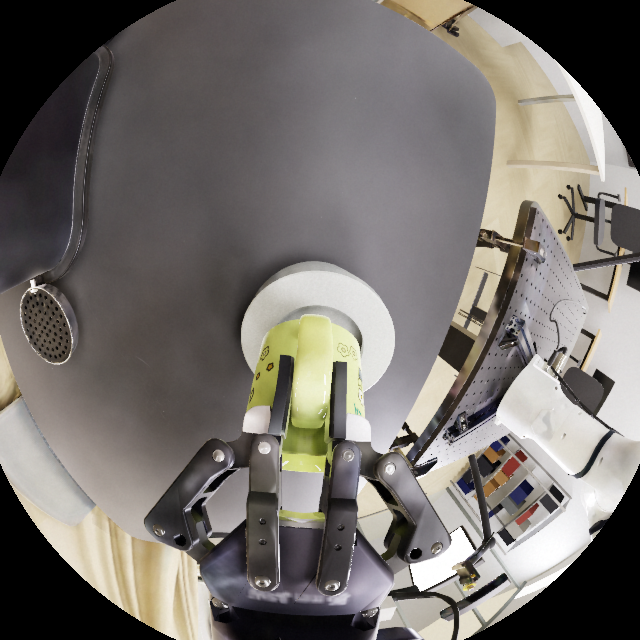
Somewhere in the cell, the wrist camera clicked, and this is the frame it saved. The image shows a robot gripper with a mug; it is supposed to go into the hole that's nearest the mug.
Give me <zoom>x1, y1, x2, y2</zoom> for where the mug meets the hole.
<zoom>130, 190, 450, 510</zoom>
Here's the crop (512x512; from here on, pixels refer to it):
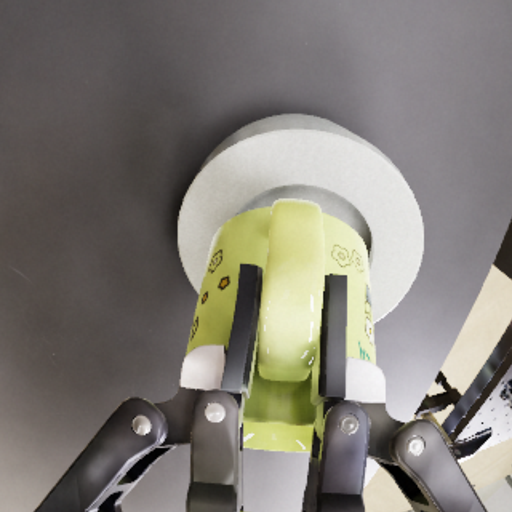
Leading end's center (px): (288, 257)
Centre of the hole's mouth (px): (299, 254)
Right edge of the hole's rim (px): (372, 260)
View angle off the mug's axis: 55 degrees
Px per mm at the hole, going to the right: 1.7
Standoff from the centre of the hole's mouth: 17.8 mm
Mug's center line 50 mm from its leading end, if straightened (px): (281, 319)
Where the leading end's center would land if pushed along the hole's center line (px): (290, 241)
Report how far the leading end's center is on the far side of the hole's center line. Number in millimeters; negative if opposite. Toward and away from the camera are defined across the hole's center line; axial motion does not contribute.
-8.3
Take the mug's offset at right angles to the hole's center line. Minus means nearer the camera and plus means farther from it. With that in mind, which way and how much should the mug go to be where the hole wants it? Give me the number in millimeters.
+8.3 mm
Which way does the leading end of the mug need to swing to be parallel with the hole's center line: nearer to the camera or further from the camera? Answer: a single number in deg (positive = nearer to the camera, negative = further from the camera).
-22
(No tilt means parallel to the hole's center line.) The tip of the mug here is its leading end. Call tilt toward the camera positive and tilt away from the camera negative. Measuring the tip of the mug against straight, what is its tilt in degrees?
+22°
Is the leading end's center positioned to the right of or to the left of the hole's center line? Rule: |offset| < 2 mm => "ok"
Left
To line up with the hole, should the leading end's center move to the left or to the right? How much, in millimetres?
Right, 5.6 mm
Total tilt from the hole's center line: 22 degrees
